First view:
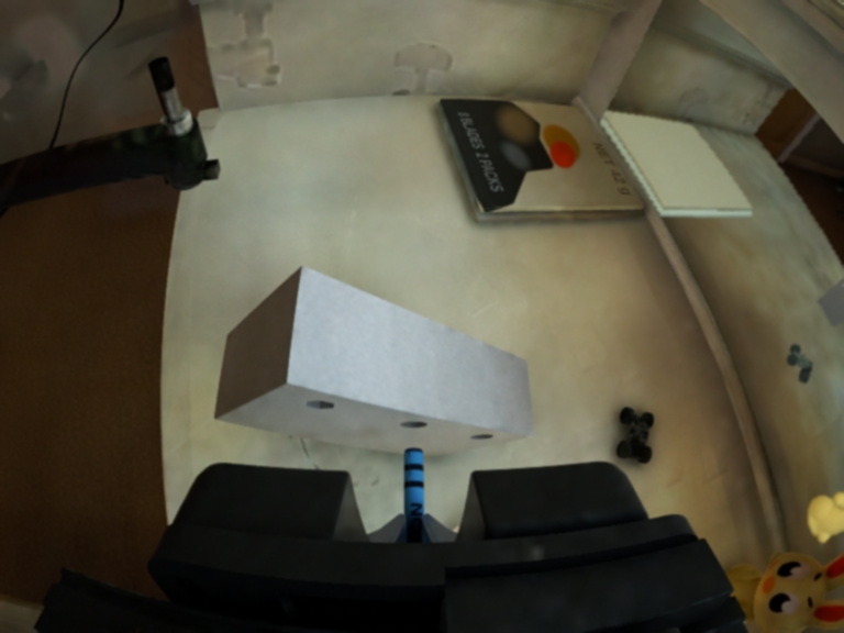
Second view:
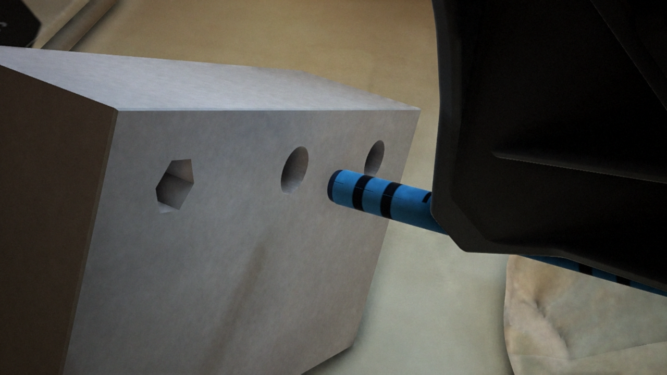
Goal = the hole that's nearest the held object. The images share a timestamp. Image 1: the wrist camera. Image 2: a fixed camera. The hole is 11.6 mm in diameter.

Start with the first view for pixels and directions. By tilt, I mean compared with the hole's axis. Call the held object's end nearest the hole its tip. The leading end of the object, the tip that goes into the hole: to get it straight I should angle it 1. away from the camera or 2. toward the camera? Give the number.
2
